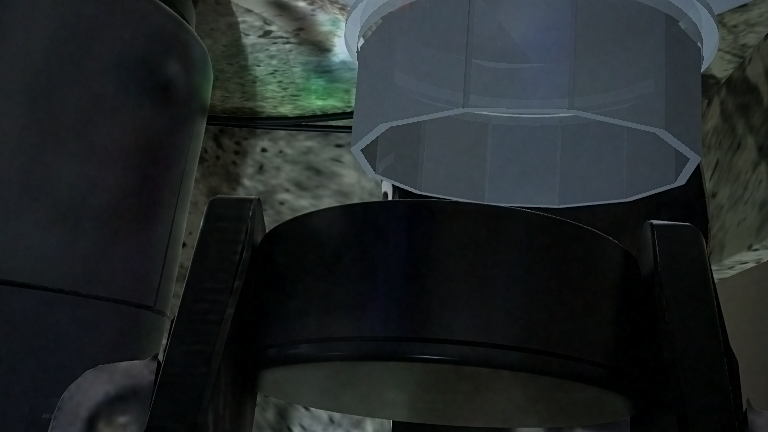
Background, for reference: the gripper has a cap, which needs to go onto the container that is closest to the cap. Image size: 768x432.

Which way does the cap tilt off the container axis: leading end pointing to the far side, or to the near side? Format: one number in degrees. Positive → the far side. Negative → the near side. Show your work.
If it were straight, the cap would be seen about 81° from end-on
It's seen about 73° from end-on
Its back end leans 81 - 73 = 8° to the near side, so its leading end points to the far side
Answer: 8

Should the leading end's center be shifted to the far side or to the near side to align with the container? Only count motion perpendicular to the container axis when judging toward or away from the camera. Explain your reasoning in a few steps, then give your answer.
Leading end at [446, 269], container at [520, 167]
Gap along the axis ≈ 15.4 mm
Pushed straight on, it lands at [453, 168]
Its miss has a component of 4.8 px to the far side
Scale that way ≈ 1.9 px/mm
Offset = 4.8 / 1.9 = 2.5 mm
Answer: Near side

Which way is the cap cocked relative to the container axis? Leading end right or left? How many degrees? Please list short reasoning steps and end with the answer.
Leading end at [446, 269]
10 mm back along its center line: [442, 336]
If it were straight, that would be at [442, 338]
The difference has a component of 1.1 px right
At about 7.0 px/mm, that's 1.1 / 7.0 = 0.2 mm
Its back end leans asin(0.2 / 10) = 1° that way, so its leading end points left
Answer: Left, 1°

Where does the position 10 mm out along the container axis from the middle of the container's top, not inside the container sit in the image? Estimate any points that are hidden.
[517, 233]

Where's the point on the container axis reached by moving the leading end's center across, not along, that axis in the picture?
[515, 271]
